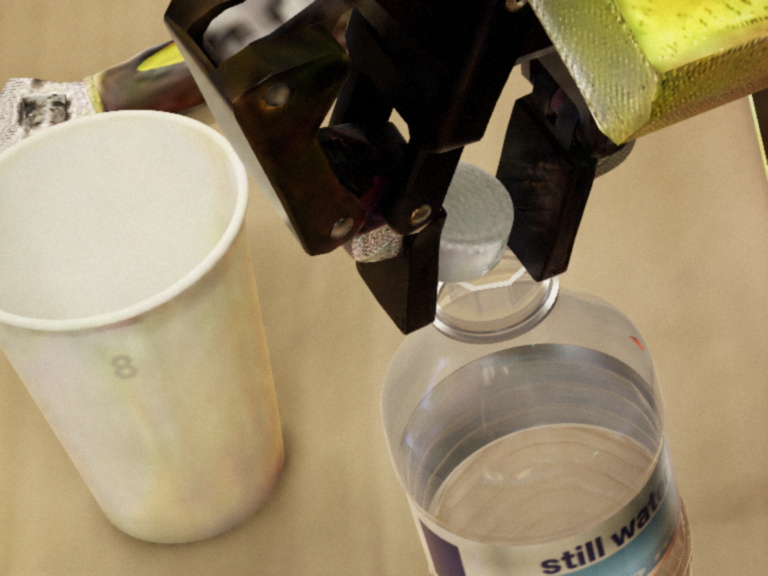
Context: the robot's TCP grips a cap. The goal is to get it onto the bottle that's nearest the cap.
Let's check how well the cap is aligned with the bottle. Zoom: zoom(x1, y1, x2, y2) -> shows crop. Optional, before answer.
zoom(350, 120, 640, 410)
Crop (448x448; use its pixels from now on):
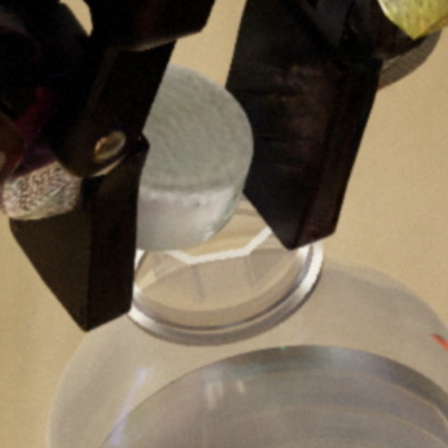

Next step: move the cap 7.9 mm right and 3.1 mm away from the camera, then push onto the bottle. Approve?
Not yet. Tilt the cap's top 16° left and 9° away from the camera, pivoting on its leading end. Then make that move, and slide it straight on.

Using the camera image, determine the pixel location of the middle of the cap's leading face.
(146, 177)

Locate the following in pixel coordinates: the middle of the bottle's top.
(214, 209)

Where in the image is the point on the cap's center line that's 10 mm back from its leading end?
(154, 130)

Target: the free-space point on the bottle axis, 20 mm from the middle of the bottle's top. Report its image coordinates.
(188, 106)

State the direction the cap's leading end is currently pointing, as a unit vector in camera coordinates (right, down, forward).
[-0.09, 0.62, 0.78]

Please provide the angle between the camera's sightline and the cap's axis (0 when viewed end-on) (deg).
40°

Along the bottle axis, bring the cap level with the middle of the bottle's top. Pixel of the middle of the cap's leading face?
(162, 238)

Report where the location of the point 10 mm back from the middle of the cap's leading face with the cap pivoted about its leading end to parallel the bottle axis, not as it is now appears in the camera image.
(132, 125)

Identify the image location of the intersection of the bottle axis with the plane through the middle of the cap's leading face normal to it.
(199, 148)
